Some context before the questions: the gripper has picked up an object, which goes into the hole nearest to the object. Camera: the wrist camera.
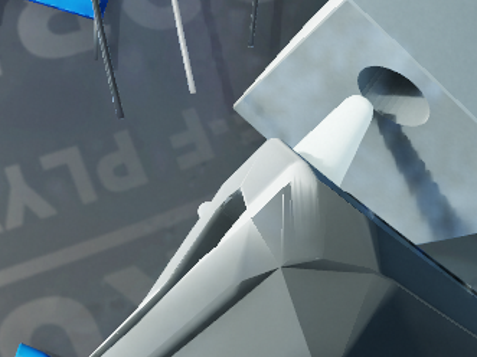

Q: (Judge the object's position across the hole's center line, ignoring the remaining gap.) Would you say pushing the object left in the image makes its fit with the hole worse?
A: Yes

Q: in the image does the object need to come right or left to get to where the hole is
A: right

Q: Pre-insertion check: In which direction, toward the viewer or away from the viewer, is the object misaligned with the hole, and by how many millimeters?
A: Away from the viewer, 3.9 mm

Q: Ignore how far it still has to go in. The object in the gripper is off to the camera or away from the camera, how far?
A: Away from the camera, 3.9 mm.

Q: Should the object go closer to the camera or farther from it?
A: Closer
